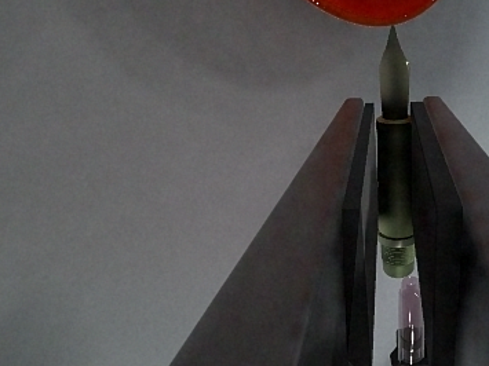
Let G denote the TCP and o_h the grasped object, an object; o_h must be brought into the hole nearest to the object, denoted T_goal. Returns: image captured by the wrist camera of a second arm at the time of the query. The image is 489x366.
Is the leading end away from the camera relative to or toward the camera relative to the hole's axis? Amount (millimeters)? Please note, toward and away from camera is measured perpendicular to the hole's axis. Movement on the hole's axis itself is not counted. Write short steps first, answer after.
Leading end at x=411, y=282, hole at x=398, y=268
Gap along the axis ≈ 6.7 mm
Pushed straight in, it lands at x=410, y=262
Its miss has a component of 6.0 px away from the camera
Scale that way ≈ 2.25 px/mm
Offset = 6.0 / 2.25 = 2.7 mm
Final answer: Away, 2.7 mm
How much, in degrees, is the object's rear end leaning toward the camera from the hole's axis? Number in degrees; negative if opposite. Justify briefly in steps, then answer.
Leading end at x=411, y=282
20 mm back along its center line: x=411, y=335
If it were straight, that would be at x=411, y=335
The difference has a component of 0.4 px away from the camera
At about 2.57 px/mm, that's 0.4 / 2.57 = 0.2 mm
Its rear end leans asin(0.2 / 20) = 1° that way, so its leading end points toward the camera
Final answer: -1
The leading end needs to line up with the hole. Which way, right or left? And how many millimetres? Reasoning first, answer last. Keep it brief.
Leading end at x=411, y=282, hole at x=398, y=268
Gap along the axis ≈ 6.7 mm
Pushed straight in, it lands at x=410, y=262
Its miss has a component of 12.4 px right
Scale that way ≈ 3.69 px/mm
Offset = 12.4 / 3.69 = 3.4 mm
Final answer: Left, 3.4 mm
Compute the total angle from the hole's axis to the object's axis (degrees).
0°
